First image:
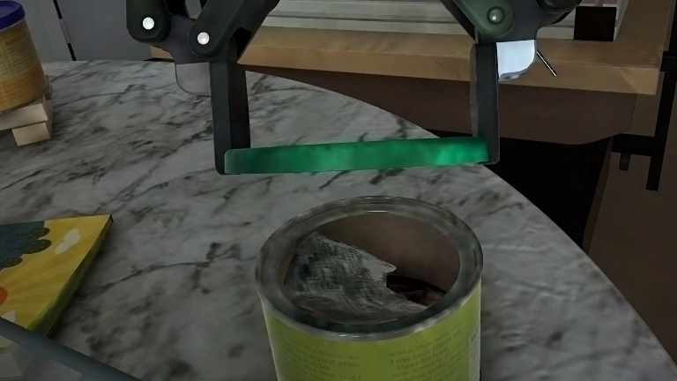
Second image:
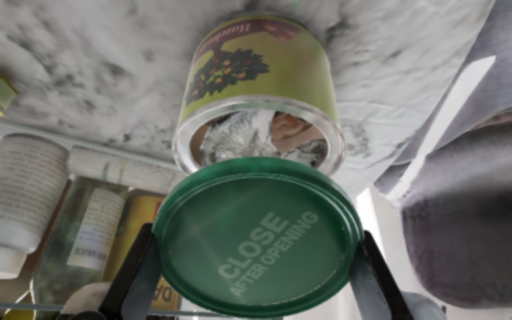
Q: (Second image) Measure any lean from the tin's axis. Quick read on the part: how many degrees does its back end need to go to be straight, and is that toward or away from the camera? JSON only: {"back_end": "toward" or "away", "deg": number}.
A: {"back_end": "away", "deg": 27}
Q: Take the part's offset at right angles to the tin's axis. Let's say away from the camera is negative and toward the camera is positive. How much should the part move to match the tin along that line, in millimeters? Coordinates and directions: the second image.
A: +4 mm
